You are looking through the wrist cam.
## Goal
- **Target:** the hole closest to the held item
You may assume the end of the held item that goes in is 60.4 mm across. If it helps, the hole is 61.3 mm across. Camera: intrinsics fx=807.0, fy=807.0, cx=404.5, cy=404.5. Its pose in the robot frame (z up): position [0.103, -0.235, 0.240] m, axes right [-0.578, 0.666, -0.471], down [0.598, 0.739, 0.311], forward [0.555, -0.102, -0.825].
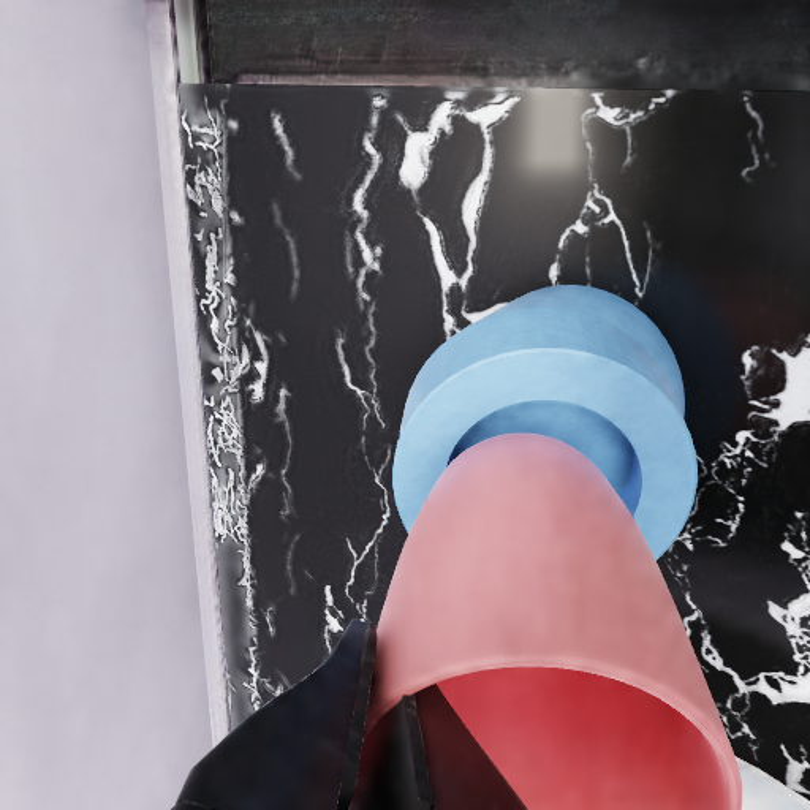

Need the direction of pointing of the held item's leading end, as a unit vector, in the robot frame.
[0.16, -0.36, -0.92]

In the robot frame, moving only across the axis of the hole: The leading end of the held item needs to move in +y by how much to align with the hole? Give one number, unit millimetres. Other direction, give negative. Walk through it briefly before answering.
Move right ≈ 7.0 mm, along [-0.69, 0.62, -0.37]
Move away from the camera ≈ -3.2 mm, along [0.70, 0.69, -0.15]
y: 7.0 × 0.62 + -3.2 × 0.69 = 2.1 mm
Answer: 2.1

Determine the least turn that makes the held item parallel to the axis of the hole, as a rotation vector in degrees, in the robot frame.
[0, 0, 0]

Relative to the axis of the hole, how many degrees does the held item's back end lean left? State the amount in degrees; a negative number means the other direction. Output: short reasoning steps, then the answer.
Leading end at (520, 501)
50 mm back along its center line: (525, 609)
If it were straight, that would be at (525, 609)
The difference has a component of 0.1 px left
At about 3.89 px/mm, that's 0.1 / 3.89 = 0.0 mm
Its back end leans asin(0.0 / 50) = 0° that way
Answer: 0

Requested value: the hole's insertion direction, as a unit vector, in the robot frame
[0.16, -0.36, -0.92]

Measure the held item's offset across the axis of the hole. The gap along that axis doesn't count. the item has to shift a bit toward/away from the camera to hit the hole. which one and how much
toward, 3.2 mm

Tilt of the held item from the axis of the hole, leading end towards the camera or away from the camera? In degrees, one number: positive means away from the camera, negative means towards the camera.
0

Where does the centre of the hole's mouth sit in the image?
(541, 487)

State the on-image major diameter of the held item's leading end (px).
162

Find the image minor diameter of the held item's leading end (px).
134

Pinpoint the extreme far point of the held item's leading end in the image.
(525, 565)

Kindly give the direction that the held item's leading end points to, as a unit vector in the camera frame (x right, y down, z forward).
[0.10, -0.46, 0.88]

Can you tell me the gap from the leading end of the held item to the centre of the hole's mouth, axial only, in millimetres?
2.4

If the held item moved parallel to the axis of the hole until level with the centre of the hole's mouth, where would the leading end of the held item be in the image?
(520, 496)

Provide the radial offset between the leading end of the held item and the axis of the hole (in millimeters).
7.7
